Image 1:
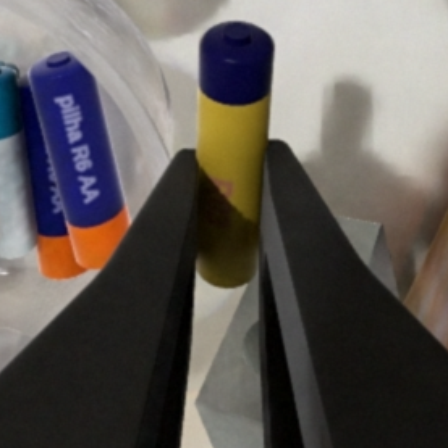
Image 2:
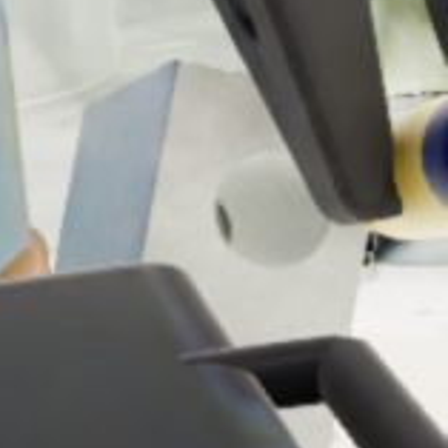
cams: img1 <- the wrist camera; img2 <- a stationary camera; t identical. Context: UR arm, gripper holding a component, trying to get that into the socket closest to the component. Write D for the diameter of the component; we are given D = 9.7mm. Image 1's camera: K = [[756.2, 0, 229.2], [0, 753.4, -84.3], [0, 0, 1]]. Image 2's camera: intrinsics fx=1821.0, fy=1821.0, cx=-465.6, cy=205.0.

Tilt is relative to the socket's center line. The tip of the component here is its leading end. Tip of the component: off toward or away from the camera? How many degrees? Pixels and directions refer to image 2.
Away, 15°
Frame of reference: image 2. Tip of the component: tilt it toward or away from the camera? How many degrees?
Toward, 15°
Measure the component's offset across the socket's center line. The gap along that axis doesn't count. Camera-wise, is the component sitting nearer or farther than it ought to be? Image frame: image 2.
farther
